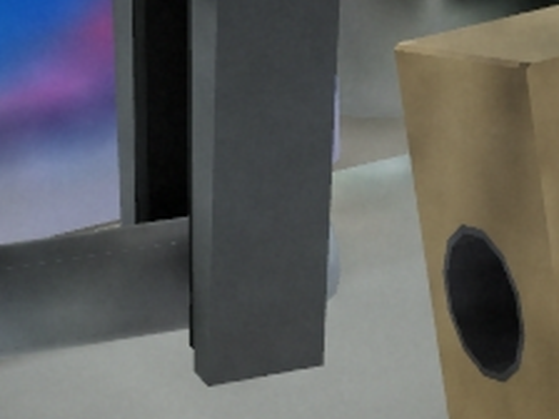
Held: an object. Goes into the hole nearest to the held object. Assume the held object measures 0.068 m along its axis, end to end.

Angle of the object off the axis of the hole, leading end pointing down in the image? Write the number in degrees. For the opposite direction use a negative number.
5

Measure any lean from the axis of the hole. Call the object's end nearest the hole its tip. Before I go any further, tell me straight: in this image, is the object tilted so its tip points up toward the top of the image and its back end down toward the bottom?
No

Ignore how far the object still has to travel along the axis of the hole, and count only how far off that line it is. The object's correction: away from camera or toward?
Away from the camera.

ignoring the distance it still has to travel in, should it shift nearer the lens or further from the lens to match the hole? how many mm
further from the lens, 2 mm
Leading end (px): [322, 251]
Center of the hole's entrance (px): [483, 303]
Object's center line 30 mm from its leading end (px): [66, 291]
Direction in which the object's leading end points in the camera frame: [0.93, -0.16, 0.34]
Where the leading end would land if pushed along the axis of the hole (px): [467, 213]
